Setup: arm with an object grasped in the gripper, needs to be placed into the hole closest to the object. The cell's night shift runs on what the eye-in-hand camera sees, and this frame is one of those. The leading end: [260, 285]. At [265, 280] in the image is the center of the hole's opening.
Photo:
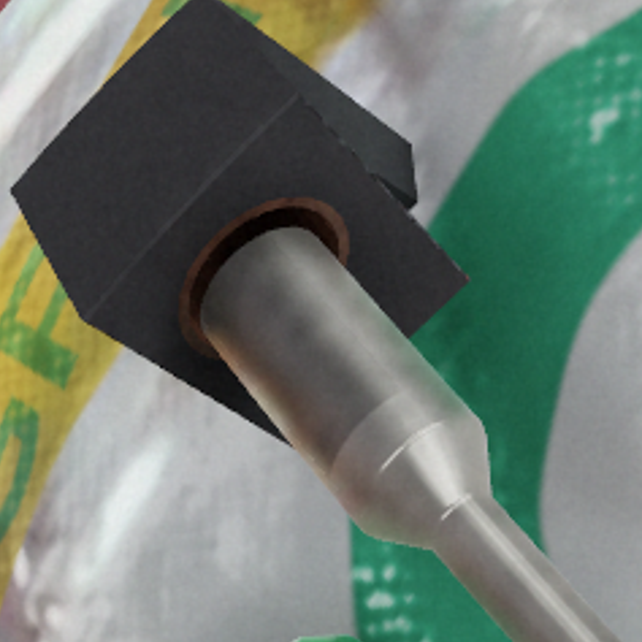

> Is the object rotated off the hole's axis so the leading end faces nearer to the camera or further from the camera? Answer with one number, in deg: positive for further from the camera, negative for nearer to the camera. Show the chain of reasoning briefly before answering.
Leading end at [260, 285]
50 mm back along its center line: [497, 565]
If it were straight, that would be at [473, 555]
The difference has a component of 26.1 px further from the camera
At about 4.81 px/mm, that's 26.1 / 4.81 = 5.4 mm
Its back end leans asin(5.4 / 50) = 6° that way, so its leading end points nearer to the camera
Answer: -6
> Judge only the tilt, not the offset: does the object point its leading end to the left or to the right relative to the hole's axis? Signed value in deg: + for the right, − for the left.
-1
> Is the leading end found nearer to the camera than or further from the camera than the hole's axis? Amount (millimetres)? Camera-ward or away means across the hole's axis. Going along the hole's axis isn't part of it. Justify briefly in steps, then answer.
Leading end at [260, 285], hole at [265, 280]
Gap along the axis ≈ 2.9 mm
Pushed straight in, it lands at [251, 272]
Its miss has a component of 15.0 px nearer to the camera
Scale that way ≈ 5.63 px/mm
Offset = 15.0 / 5.63 = 2.7 mm
Answer: 2.7 mm nearer
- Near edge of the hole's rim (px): [229, 232]
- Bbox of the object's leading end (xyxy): [197, 224, 320, 344]
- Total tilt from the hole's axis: 6°
